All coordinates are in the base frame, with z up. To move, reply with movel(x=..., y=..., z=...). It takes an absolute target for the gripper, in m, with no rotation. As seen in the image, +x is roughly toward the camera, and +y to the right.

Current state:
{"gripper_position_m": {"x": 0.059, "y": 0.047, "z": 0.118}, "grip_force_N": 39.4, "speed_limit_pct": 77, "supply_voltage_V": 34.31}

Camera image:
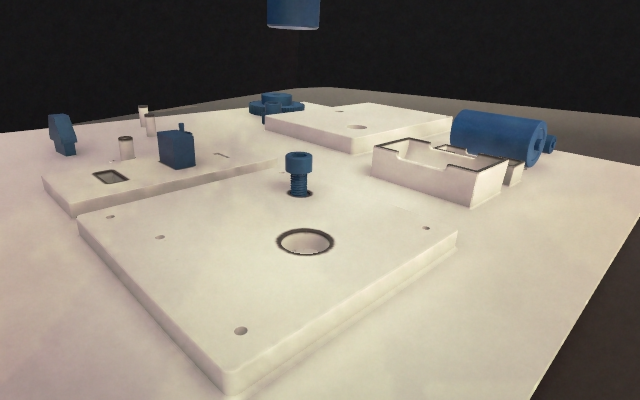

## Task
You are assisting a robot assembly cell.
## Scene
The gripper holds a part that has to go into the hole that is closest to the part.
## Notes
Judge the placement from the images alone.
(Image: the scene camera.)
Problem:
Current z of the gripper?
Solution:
0.118 m

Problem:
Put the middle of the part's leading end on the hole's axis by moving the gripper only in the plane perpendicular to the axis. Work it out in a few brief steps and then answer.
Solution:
Now at {"x": 0.059, "y": 0.047, "z": 0.118}
Move by {"x": 0.004, "y": 0.005, "z": 0.000}
x: 0.059 + 0.004 = 0.063
y: 0.047 + 0.005 = 0.052
z: 0.118 + 0.000 = 0.118
Answer: movel(x=0.063, y=0.052, z=0.118)

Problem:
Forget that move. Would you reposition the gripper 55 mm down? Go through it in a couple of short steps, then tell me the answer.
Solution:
Now at {"x": 0.059, "y": 0.047, "z": 0.118}
Move by {"x": 0.000, "y": 0.000, "z": -0.055}
x: 0.059 + 0.000 = 0.059
y: 0.047 + 0.000 = 0.047
z: 0.118 - 0.055 = 0.063
Answer: movel(x=0.059, y=0.047, z=0.063)
